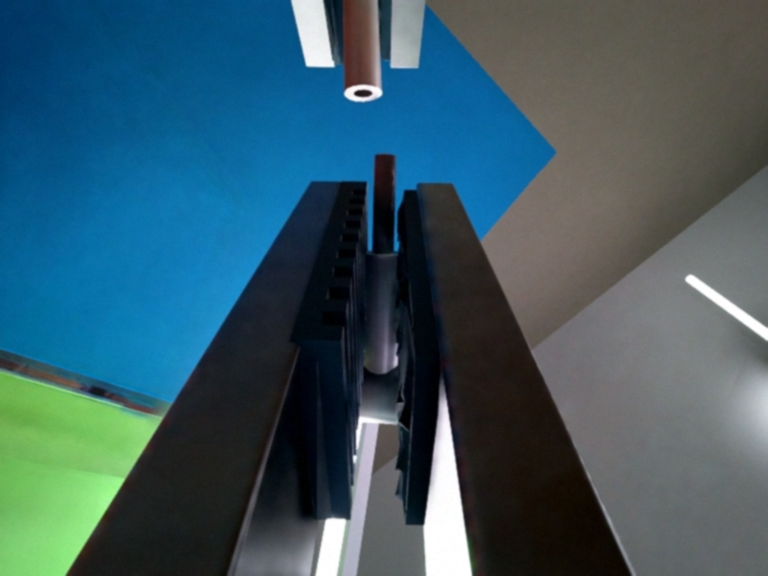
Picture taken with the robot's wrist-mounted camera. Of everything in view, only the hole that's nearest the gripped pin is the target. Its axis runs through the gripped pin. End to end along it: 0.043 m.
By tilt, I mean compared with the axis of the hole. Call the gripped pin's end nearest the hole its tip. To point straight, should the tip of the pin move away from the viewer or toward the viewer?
away
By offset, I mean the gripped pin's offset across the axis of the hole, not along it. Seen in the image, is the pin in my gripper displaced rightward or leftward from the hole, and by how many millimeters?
Rightward, 3.7 mm
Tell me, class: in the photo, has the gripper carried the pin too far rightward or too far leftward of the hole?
It has carried it too far rightward.
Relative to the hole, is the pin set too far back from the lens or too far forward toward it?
Too far forward toward the lens, 10.4 mm.
